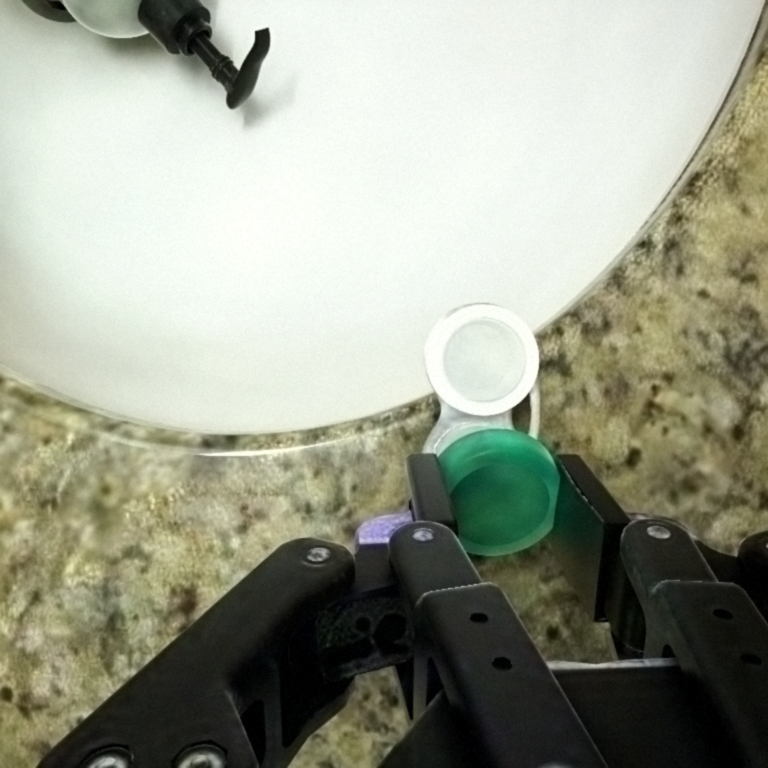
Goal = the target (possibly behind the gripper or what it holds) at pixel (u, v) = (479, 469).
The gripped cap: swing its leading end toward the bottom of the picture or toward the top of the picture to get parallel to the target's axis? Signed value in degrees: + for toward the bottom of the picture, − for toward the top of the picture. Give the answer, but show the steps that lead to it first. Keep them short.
Leading end at (491, 482)
10 mm back along its center line: (499, 508)
If it were straight, that would be at (499, 489)
The difference has a component of 20.4 px toward the bottom of the picture
At about 4.42 px/mm, that's 20.4 / 4.42 = 4.6 mm
Its rear end leans asin(4.6 / 10) = 27° that way, so its leading end points toward the top of the picture
Final answer: 27
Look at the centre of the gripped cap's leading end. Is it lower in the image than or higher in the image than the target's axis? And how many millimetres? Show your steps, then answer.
Leading end at (491, 482), target at (479, 469)
Gap along the axis ≈ 29.1 mm
Pushed straight on, it lands at (473, 466)
Its miss has a component of 2.9 px toward the top of the picture
Scale that way ≈ 3.56 px/mm
Offset = 2.9 / 3.56 = 0.8 mm
Final answer: higher, 0.8 mm
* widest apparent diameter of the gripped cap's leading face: 129 px
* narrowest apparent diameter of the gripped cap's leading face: 103 px
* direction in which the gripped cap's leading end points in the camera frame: [-0.04, -0.47, 0.88]
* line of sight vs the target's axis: 12 degrees
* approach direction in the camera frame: [-0.03, -0.01, 1.00]
